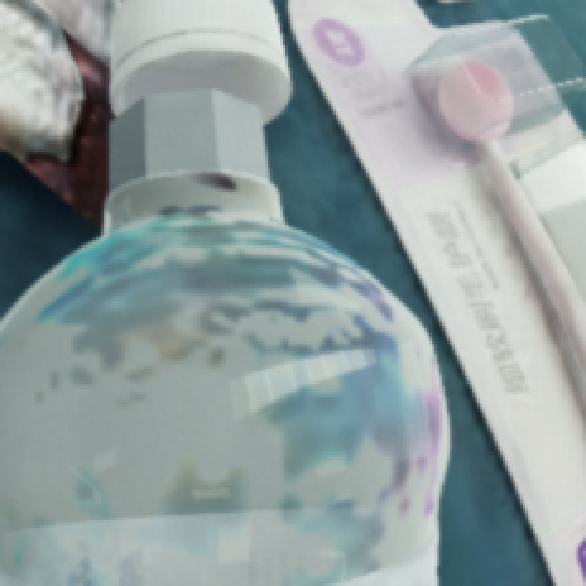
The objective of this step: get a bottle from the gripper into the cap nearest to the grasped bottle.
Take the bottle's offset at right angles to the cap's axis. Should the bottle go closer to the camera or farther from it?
Farther

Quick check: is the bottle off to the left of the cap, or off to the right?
It's off to the left.

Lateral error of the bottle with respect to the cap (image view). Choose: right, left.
Left
